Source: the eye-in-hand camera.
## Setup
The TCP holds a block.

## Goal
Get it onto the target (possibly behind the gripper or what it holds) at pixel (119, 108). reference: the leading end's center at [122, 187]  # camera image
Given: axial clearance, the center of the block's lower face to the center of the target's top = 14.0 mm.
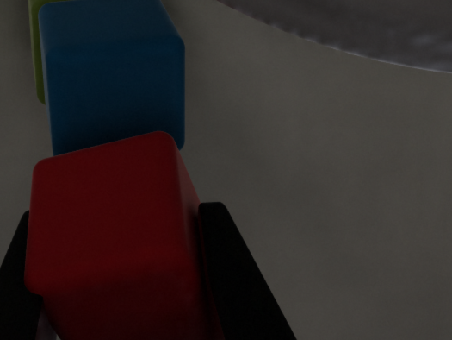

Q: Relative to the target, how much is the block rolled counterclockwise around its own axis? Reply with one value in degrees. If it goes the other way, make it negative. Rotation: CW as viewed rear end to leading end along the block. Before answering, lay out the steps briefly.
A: Across its leading end, its midline runs from [58, 202] to [188, 171]
Matched to the target, that would run from [53, 188] to [191, 186]
So it's rolled about 18° counterclockwise
Final answer: 18
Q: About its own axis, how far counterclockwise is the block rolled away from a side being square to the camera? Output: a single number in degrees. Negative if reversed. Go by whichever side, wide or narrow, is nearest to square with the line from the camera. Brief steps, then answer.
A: Across its leading end, its midline runs from [58, 202] to [188, 171]
Square to the camera, that would run from [53, 189] to [191, 185]
So it's rolled about 17° counterclockwise
Final answer: 17
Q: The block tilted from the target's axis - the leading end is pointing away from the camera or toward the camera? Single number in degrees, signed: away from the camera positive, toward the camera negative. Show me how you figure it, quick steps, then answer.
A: Leading end at [122, 187]
20 mm back along its center line: [125, 286]
If it were straight, that would be at [143, 264]
The difference has a component of 20.3 px away from the camera
At about 4.95 px/mm, that's 20.3 / 4.95 = 4.1 mm
Its rear end leans asin(4.1 / 20) = 12° that way, so its leading end points toward the camera
Final answer: -12
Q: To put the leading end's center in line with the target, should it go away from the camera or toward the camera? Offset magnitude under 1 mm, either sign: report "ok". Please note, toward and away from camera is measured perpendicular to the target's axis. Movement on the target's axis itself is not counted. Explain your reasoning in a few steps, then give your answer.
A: Leading end at [122, 187], target at [119, 108]
Gap along the axis ≈ 14.0 mm
Pushed straight on, it lands at [110, 144]
Its miss has a component of 32.1 px away from the camera
Scale that way ≈ 4.45 px/mm
Offset = 32.1 / 4.45 = 7.2 mm
Final answer: toward
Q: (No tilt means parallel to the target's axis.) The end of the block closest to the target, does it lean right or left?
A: It leans right.
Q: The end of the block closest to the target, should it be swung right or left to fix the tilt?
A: It should be swung left.
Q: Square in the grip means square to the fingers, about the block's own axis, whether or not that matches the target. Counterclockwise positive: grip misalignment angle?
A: +15°
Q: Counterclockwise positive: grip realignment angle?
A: -15°
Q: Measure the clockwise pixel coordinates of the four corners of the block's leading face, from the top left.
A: [30, 156], [168, 122], [207, 216], [82, 243]
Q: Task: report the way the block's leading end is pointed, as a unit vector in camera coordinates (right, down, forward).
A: [0.01, -0.62, 0.78]
